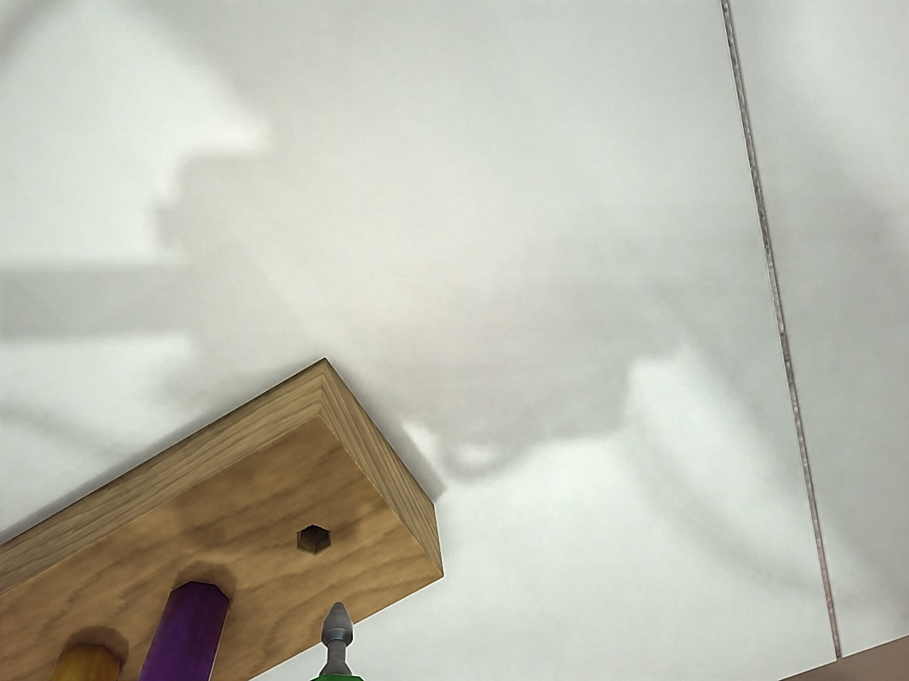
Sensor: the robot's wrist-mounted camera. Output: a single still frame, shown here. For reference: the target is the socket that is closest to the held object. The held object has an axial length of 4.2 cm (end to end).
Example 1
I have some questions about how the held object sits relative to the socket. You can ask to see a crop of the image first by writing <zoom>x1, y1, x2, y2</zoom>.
<zoom>190, 371, 500, 681</zoom>
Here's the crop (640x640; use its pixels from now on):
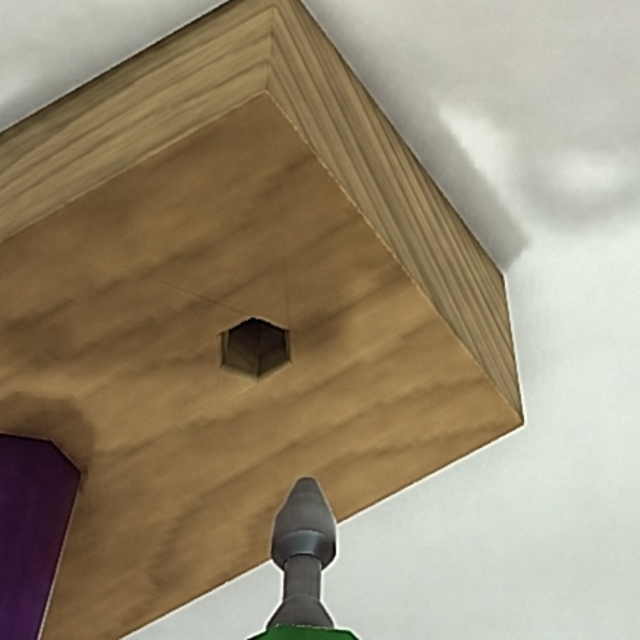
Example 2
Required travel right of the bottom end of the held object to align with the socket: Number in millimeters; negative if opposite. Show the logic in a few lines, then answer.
Leading end at [306, 482], socket at [254, 349]
Gap along the axis ≈ 26.1 mm
Pushed straight in, it lands at [315, 272]
Its miss has a component of 55.1 px right
Scale that way ≈ 11.23 px/mm
Offset = 55.1 / 11.23 = 4.9 mm
So: -4.9
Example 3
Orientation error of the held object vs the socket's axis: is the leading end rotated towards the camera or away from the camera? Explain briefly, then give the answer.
Leading end at [306, 482]
10 mm back along its center line: [301, 598]
If it were straight, that would be at [302, 587]
The difference has a component of 12.0 px away from the camera
At about 11.0 px/mm, that's 12.0 / 11.0 = 1.1 mm
Its tail end leans asin(1.1 / 10) = 6° that way, so its leading end points towards the camera
So: towards
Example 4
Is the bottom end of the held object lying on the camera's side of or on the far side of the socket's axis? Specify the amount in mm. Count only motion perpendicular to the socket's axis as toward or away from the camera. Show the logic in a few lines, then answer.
Leading end at [306, 482], socket at [254, 349]
Gap along the axis ≈ 26.1 mm
Pushed straight in, it lands at [315, 272]
Its miss has a component of 79.0 px towards the camera
Scale that way ≈ 9.11 px/mm
Offset = 79.0 / 9.11 = 8.7 mm
So: camera's side, 8.7 mm
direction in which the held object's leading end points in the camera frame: [-0.10, -0.50, 0.86]
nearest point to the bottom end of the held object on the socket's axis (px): [234, 570]
